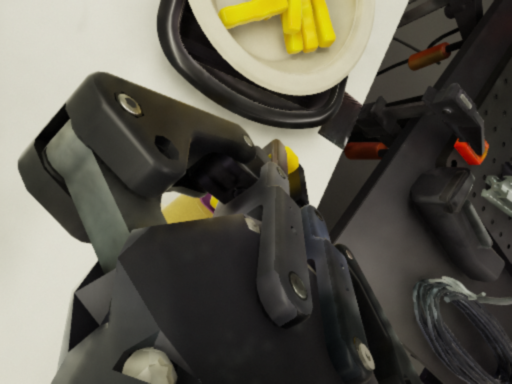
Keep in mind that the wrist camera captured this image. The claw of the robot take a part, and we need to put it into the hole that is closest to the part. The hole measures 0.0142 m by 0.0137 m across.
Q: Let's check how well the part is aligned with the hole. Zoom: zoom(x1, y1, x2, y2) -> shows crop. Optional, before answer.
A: zoom(160, 170, 260, 270)
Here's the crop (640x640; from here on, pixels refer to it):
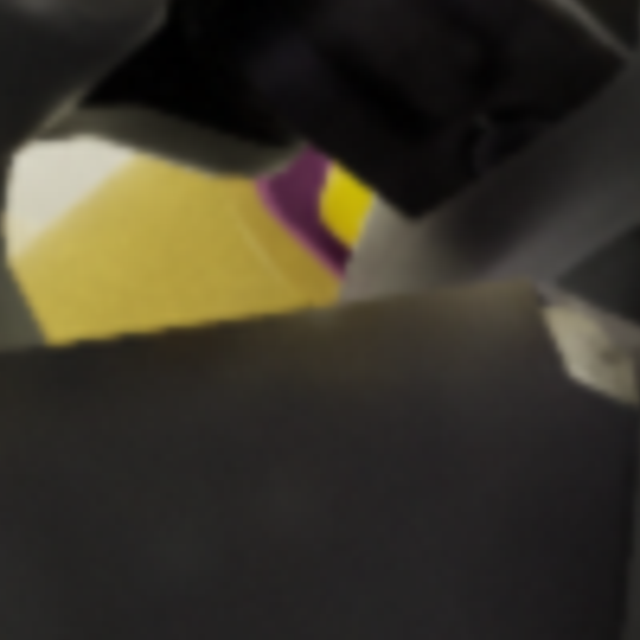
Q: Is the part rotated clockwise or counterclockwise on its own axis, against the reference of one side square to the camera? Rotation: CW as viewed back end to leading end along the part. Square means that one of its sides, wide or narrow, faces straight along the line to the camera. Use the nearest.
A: counterclockwise
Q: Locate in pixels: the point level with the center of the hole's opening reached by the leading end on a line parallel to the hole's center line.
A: [322, 247]
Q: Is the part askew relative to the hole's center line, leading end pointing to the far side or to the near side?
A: far side
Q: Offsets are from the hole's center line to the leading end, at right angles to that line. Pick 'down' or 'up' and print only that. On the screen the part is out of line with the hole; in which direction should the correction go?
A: up
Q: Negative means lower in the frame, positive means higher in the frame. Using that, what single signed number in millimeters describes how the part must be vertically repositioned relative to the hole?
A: +2.3 mm
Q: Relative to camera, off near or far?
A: Near
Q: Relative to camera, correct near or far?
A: Far
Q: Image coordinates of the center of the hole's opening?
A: [328, 210]
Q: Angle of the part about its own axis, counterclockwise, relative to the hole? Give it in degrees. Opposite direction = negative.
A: 4
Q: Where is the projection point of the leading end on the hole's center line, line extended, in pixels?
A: [367, 180]
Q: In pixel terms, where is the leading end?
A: [362, 216]
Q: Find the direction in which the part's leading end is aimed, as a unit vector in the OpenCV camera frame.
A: [-0.75, 0.44, 0.50]
